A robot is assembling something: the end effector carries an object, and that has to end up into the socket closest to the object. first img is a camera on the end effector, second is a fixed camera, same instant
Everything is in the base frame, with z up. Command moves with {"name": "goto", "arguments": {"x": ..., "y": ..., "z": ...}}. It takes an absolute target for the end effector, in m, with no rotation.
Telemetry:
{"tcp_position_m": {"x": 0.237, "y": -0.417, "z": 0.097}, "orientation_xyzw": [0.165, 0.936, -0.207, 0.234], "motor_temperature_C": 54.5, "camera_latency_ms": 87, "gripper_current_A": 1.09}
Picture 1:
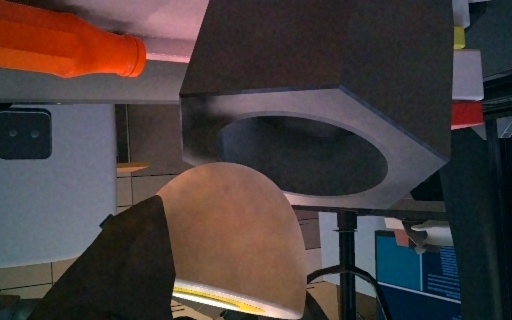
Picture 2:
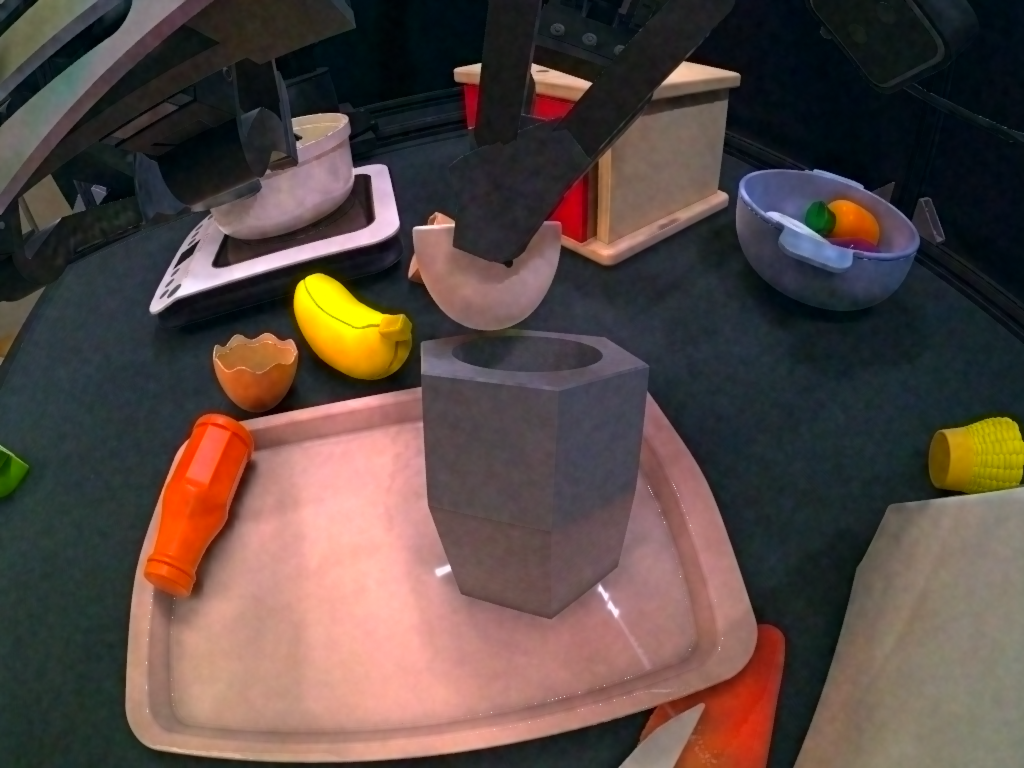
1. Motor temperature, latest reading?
54.5 C
